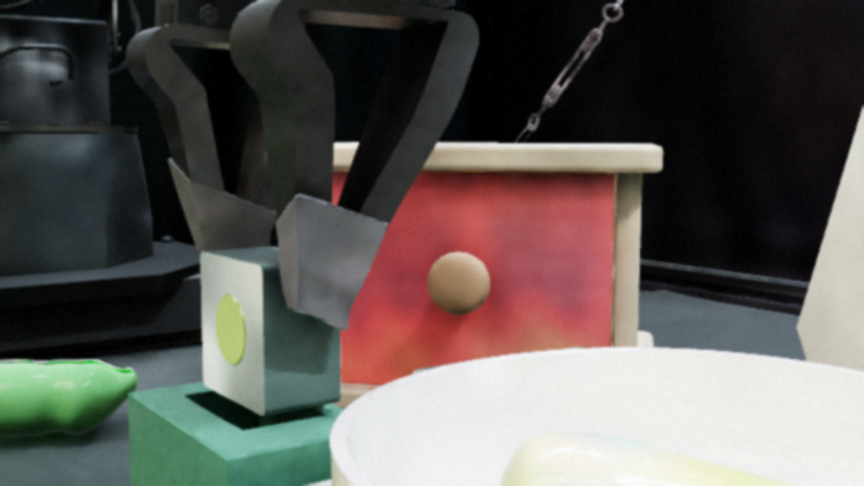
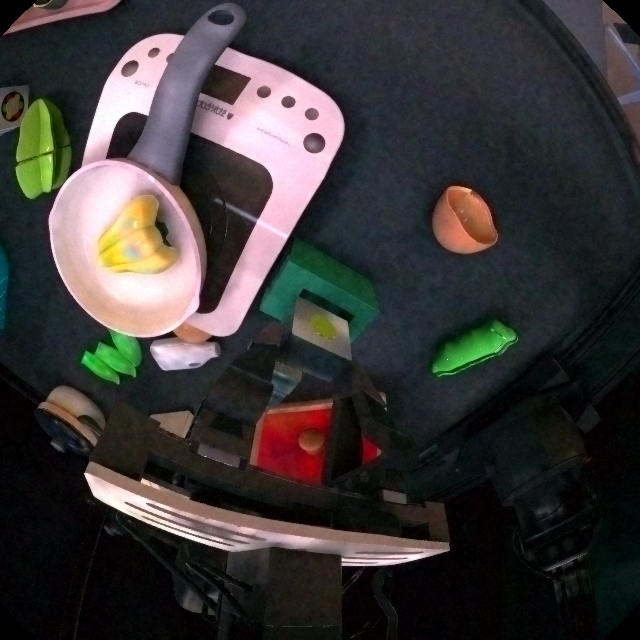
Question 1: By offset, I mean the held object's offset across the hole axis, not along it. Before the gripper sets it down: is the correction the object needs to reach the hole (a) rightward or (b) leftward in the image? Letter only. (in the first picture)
b
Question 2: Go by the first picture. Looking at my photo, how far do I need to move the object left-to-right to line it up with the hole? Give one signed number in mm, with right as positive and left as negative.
-5 mm
